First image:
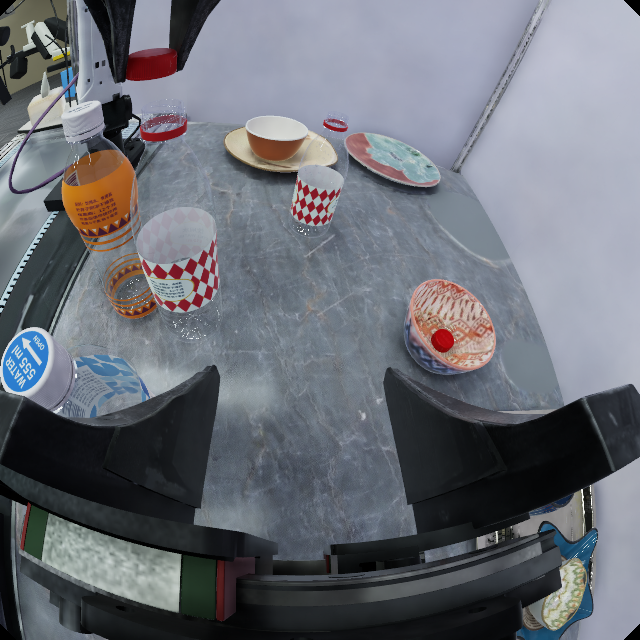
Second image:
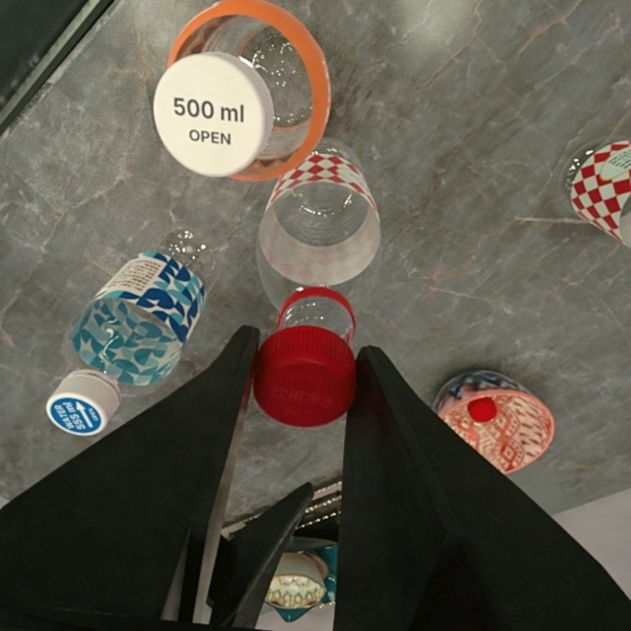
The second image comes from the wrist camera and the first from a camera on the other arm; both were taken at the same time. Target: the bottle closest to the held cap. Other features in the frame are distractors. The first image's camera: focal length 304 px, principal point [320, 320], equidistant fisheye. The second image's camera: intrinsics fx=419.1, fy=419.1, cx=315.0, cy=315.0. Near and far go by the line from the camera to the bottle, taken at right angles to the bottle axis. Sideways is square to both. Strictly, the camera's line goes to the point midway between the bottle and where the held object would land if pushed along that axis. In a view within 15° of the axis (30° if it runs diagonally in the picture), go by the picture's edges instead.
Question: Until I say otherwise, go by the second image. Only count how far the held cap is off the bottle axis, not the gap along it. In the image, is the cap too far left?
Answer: Yes
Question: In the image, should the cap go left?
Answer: No
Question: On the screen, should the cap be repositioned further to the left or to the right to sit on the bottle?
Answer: It should be repositioned further to the right.
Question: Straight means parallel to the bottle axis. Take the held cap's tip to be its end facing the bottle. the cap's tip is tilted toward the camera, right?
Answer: yes
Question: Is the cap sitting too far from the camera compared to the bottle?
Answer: No
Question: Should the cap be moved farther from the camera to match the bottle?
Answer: Yes
